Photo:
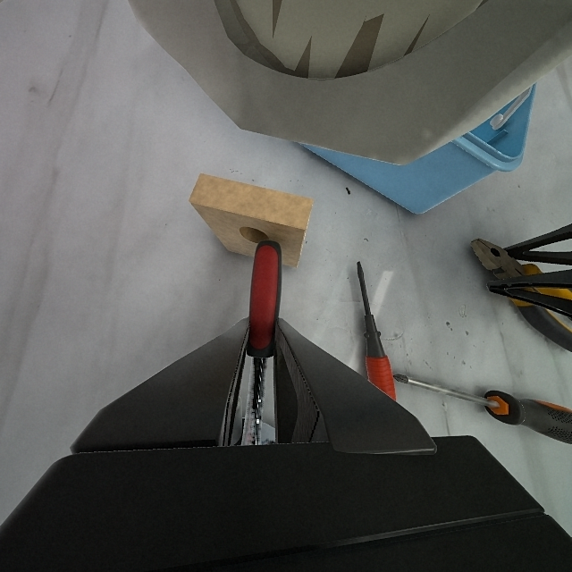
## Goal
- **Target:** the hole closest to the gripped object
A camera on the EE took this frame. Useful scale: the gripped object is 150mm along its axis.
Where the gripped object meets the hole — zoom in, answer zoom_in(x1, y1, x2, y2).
zoom_in(160, 210, 320, 370)
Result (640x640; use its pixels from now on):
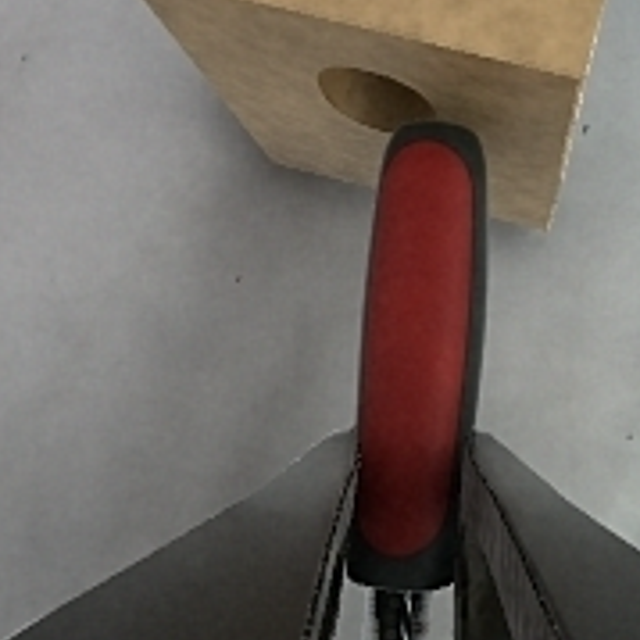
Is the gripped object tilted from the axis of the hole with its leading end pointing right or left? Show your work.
Leading end at x=439, y=127
50 mm back along its center line: x=407, y=449
If it were straight, that would be at x=345, y=439
The difference has a component of 62.1 px right
At about 6.94 px/mm, that's 62.1 / 6.94 = 8.9 mm
Its rear end leans asin(8.9 / 50) = 10° that way, so its leading end points left
So: left
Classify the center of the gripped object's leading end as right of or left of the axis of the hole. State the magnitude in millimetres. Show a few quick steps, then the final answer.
Leading end at x=439, y=127, hole at x=379, y=104
Gap along the axis ≈ 0.9 mm
Pushed straight in, it lands at x=440, y=122
Its miss has a component of 64.2 px right
Scale that way ≈ 6.48 px/mm
Offset = 64.2 / 6.48 = 9.9 mm
So: 9.9 mm right
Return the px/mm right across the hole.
6.6
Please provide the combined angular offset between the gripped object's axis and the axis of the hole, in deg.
10
